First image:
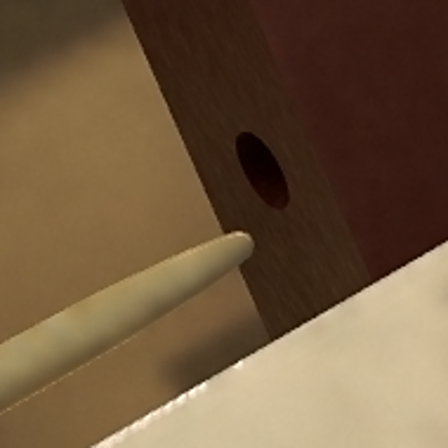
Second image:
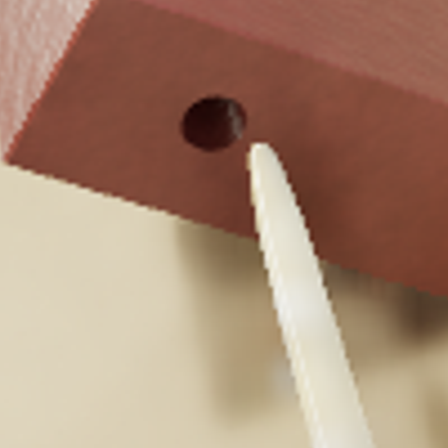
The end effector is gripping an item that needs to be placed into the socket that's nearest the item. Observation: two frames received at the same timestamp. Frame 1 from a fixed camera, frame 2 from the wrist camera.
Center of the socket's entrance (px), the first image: [262, 170]
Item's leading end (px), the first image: [249, 240]
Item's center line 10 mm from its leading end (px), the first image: [159, 290]
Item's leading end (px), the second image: [259, 148]
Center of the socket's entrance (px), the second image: [214, 123]
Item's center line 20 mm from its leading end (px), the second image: [289, 256]
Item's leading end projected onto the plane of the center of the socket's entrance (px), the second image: [253, 126]
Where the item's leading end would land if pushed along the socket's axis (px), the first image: [289, 217]

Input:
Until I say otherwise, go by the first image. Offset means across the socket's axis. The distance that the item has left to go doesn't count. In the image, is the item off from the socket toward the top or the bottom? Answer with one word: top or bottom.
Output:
bottom

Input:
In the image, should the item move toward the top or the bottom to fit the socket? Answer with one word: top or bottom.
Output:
top

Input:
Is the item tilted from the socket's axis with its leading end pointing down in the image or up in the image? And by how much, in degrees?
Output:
0 degrees

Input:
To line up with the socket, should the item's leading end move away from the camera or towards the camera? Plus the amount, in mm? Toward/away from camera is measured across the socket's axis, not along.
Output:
0.0 mm

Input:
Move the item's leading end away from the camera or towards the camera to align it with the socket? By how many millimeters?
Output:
0.0 mm
